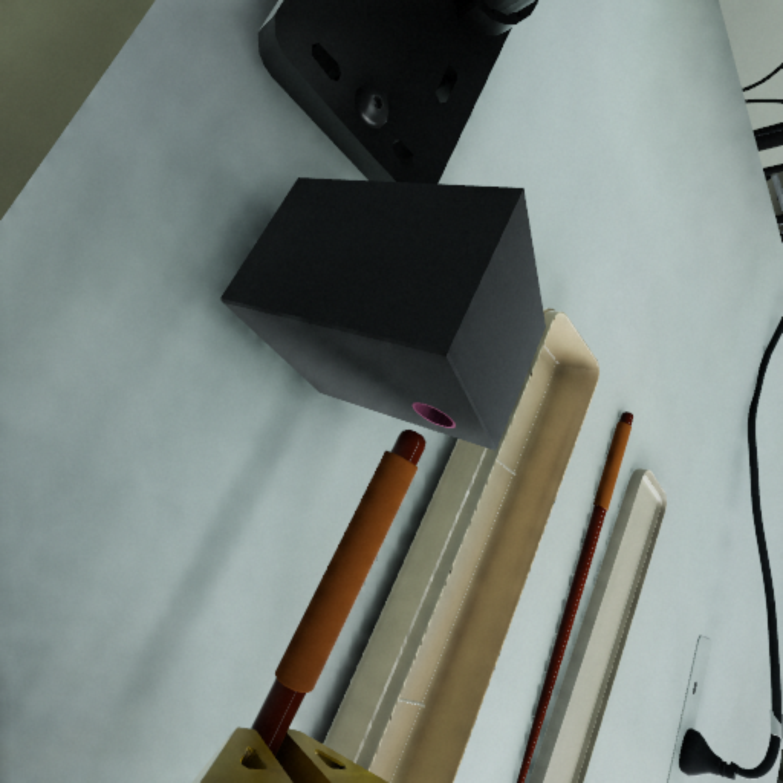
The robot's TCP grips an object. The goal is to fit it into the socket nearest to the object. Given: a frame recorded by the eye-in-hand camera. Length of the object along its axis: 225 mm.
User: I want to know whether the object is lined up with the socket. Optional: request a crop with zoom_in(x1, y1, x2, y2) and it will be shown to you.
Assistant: zoom_in(260, 360, 490, 590)
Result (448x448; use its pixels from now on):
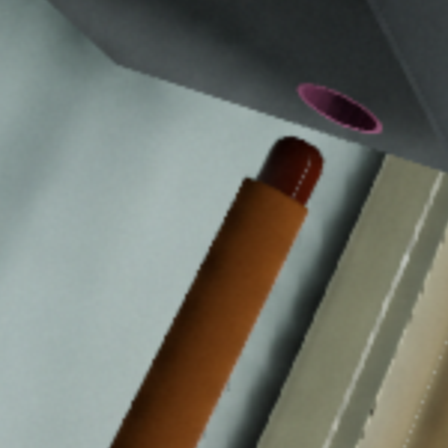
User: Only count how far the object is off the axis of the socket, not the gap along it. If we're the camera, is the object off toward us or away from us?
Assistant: toward us
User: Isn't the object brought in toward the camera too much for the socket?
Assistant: Yes
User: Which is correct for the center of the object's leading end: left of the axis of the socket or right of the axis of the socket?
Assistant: Left
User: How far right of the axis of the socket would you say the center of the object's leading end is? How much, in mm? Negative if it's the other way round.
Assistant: -2.2
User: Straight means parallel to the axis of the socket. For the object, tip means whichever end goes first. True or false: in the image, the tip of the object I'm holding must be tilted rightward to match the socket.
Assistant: False
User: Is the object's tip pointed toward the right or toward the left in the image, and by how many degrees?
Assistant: Toward the right, 2°
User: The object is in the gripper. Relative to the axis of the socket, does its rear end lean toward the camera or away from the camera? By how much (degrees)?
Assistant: Away, 1°
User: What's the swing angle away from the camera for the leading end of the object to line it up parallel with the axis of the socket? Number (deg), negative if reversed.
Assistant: 1
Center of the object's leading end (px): (304,142)
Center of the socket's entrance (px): (339,109)
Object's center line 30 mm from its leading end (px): (193,366)
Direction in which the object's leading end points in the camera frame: [0.45, -0.85, 0.27]
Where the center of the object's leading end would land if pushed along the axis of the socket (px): (326,96)
